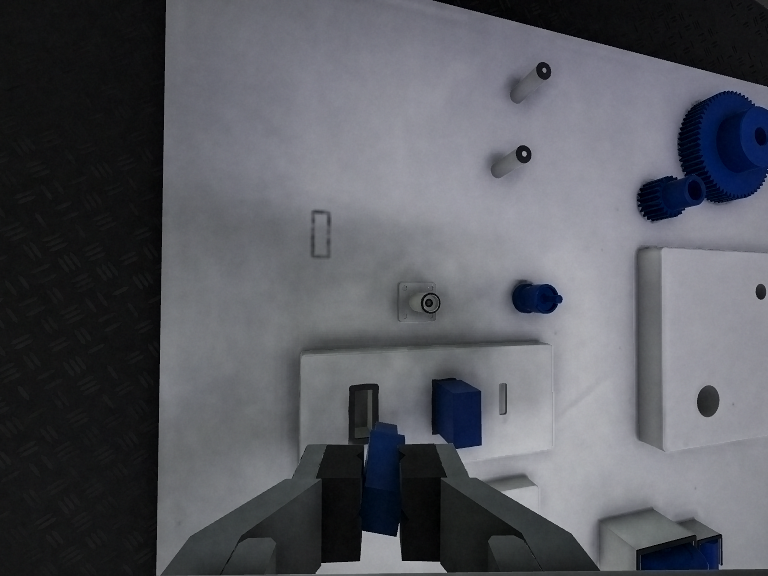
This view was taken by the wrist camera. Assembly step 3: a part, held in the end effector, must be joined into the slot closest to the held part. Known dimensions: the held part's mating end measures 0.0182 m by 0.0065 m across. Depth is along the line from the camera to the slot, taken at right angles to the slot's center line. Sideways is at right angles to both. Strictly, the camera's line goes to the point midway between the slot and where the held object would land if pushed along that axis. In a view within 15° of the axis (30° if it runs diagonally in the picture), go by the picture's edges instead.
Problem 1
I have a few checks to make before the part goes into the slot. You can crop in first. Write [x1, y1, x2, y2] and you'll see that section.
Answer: [270, 340, 480, 550]
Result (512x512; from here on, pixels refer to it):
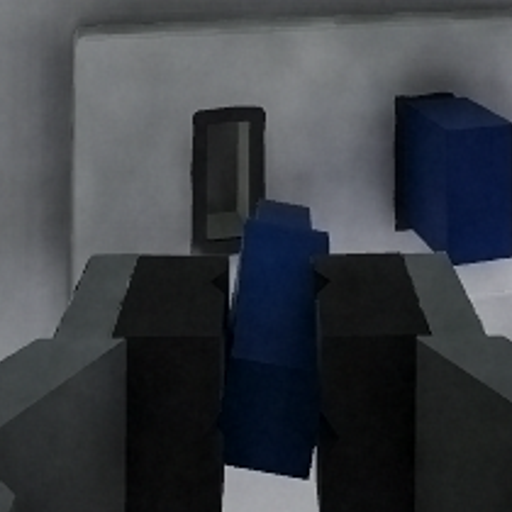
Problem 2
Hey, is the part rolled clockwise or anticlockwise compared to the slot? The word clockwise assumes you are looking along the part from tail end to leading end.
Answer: clockwise
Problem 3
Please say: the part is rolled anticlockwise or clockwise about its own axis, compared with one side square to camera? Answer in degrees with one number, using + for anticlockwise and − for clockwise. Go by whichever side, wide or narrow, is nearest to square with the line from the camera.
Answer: -9
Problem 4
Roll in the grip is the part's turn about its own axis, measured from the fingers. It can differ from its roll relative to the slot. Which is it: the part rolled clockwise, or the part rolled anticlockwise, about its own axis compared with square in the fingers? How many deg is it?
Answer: 10 degrees clockwise
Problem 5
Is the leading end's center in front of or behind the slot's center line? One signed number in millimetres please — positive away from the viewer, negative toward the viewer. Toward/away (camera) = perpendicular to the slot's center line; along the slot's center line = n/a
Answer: -0.3
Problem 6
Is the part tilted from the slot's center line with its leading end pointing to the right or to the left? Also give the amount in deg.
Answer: 13 degrees right
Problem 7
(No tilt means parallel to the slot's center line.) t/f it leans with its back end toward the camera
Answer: true
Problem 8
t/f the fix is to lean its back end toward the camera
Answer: false
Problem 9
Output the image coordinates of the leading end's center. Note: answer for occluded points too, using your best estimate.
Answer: (271, 275)
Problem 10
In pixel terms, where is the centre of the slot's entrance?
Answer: (228, 181)
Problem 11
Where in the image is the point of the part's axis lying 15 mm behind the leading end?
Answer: (270, 346)
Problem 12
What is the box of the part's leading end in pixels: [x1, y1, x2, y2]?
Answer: [232, 198, 309, 353]
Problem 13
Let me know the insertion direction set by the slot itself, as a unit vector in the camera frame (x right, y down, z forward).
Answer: [-0.25, 0.01, 0.97]
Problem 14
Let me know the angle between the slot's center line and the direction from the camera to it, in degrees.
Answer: 24
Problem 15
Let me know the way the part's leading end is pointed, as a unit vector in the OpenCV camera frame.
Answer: [0.00, 0.03, 1.00]
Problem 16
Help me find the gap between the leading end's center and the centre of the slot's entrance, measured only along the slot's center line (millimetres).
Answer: 31.2
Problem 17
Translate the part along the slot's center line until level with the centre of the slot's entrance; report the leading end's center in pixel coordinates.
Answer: (225, 180)
